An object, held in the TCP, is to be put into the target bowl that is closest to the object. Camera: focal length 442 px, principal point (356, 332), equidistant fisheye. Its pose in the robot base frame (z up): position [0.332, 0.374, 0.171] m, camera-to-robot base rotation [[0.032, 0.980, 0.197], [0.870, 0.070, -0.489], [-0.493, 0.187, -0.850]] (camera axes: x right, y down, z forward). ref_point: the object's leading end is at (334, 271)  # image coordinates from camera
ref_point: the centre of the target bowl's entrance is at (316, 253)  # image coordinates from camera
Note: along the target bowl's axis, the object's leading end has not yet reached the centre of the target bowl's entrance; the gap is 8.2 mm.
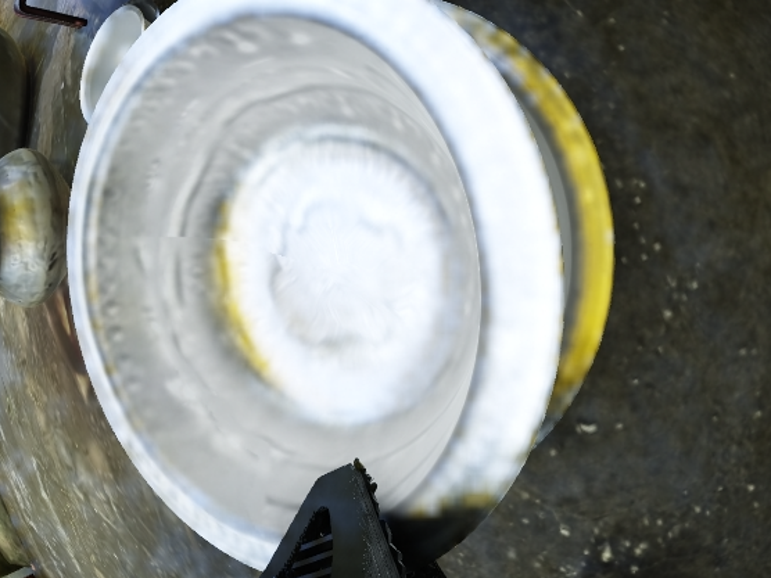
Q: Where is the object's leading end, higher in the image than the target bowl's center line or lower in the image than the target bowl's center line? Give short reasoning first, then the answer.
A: Leading end at (334, 271), target bowl at (316, 253)
Gap along the axis ≈ 8.2 mm
Pushed straight in, it lands at (345, 269)
Its miss has a component of 19.1 px down in the image
Scale that way ≈ 2.53 px/mm
Offset = 19.1 / 2.53 = 7.5 mm
Answer: Lower
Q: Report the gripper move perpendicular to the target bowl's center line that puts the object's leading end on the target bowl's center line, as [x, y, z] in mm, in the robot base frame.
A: [-6.7, -13.4, 0.0]
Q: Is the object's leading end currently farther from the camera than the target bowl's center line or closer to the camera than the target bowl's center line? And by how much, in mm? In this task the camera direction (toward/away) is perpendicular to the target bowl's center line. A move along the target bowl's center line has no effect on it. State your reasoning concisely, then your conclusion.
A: Leading end at (334, 271), target bowl at (316, 253)
Gap along the axis ≈ 8.2 mm
Pushed straight in, it lands at (345, 269)
Its miss has a component of 27.6 px closer to the camera
Scale that way ≈ 2.13 px/mm
Offset = 27.6 / 2.13 = 13.0 mm
Answer: 13.0 mm closer
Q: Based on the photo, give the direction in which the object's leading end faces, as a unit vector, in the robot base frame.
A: [0.00, 0.02, -1.00]
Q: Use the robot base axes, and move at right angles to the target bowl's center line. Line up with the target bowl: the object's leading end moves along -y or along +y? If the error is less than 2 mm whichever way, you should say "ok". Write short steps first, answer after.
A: Move down in the image ≈ -7.6 mm, along [1.00, 0.06, 0.00]
Move farther from the camera ≈ 12.9 mm, along [0.06, -1.00, 0.00]
y: -7.6 × 0.06 + 12.9 × -1.0 = -13.4 mm
Answer: -y
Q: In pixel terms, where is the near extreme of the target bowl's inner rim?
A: (582, 233)
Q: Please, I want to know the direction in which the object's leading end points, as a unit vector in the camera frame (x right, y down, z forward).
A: [0.51, -0.18, 0.84]
